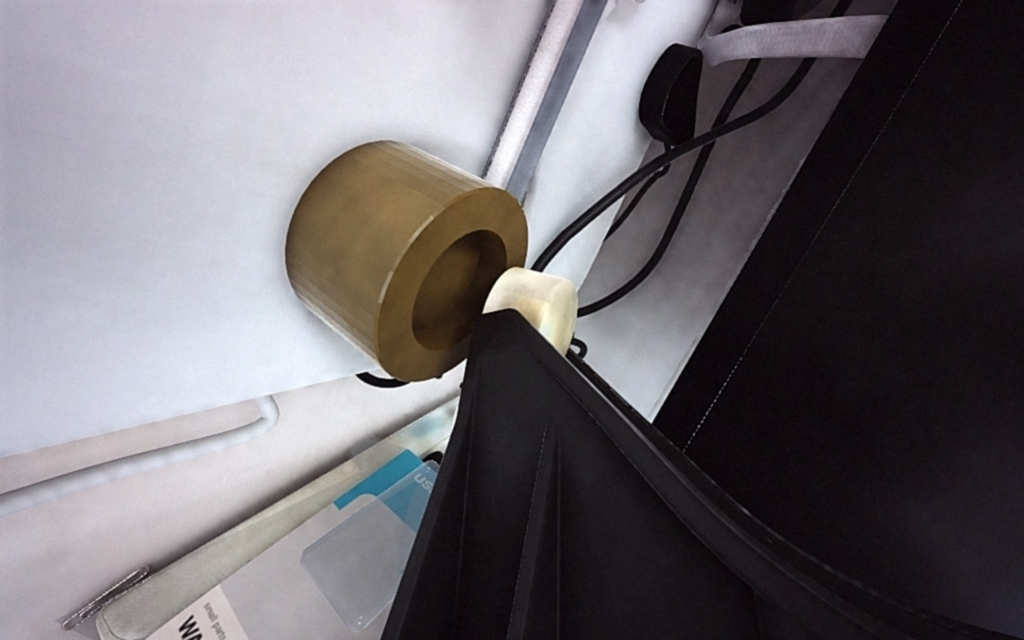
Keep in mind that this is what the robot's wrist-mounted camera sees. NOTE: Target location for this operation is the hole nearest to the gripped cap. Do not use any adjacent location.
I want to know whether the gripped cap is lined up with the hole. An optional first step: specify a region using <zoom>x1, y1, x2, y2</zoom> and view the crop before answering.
<zoom>360, 180, 600, 420</zoom>
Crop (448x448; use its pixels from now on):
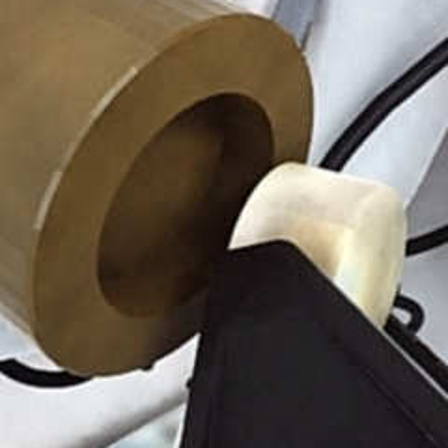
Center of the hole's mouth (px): [193, 210]
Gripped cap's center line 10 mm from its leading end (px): [329, 273]
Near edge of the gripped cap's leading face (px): [231, 231]
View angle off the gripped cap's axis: 65°
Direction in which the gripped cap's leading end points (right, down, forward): [-0.88, -0.26, 0.41]
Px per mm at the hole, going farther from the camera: 3.8
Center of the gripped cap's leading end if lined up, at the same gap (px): [222, 228]
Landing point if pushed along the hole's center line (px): [245, 240]
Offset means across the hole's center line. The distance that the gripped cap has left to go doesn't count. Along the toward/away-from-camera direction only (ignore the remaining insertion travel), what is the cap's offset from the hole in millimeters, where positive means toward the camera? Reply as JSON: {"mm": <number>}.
{"mm": -18.0}
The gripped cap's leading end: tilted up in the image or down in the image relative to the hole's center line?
Down
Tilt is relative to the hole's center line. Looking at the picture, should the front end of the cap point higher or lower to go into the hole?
higher
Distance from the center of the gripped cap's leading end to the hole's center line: 18.0 mm
